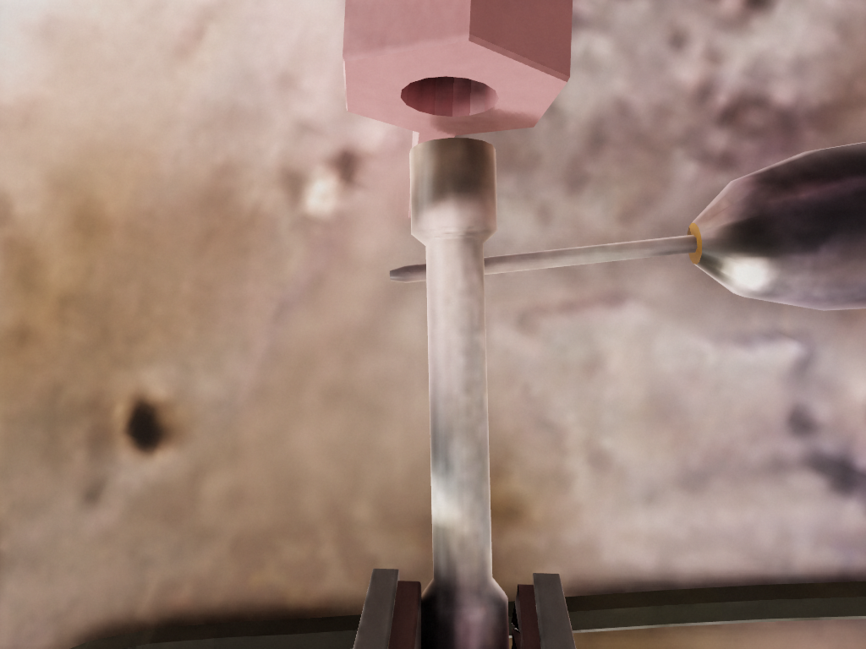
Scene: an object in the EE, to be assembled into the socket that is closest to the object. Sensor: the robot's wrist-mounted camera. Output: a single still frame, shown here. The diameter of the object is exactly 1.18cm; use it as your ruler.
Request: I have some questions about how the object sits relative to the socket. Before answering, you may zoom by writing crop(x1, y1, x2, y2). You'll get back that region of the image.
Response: crop(210, 0, 750, 540)
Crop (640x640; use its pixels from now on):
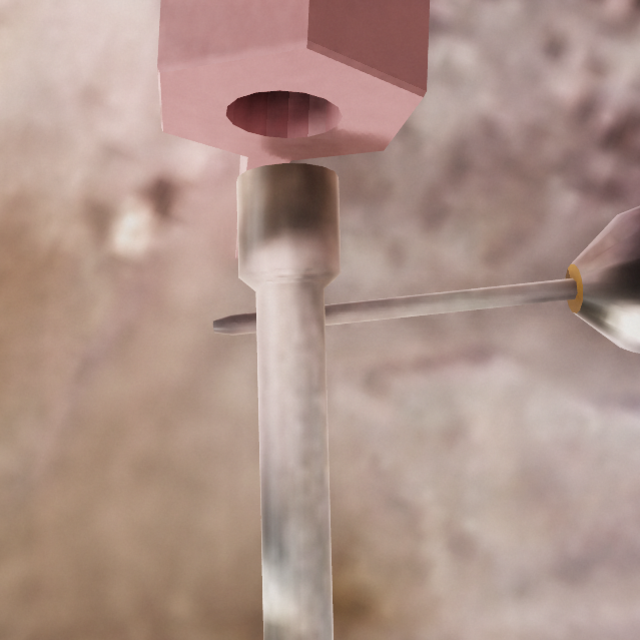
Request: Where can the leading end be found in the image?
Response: (287, 180)
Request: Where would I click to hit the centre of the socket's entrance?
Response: (283, 116)
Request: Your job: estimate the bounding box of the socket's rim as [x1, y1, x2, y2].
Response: [226, 91, 341, 137]
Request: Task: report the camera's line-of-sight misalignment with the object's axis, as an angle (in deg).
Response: 73 degrees
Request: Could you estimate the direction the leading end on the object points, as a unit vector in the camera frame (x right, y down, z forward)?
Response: [-0.02, -1.00, 0.04]
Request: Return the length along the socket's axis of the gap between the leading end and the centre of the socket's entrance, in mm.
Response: 4.7 mm
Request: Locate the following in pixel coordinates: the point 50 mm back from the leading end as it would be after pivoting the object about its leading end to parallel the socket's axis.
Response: (268, 611)
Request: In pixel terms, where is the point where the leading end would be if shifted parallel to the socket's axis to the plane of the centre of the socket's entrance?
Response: (289, 140)
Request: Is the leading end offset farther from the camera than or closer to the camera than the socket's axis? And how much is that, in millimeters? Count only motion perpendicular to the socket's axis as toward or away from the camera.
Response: farther, 7.1 mm
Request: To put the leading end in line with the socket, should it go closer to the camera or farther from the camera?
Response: closer
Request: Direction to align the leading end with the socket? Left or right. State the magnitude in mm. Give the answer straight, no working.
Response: left, 0.7 mm
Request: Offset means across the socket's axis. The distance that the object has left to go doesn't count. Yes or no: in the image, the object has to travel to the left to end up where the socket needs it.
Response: Yes
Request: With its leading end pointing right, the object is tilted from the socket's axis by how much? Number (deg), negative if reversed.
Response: -4
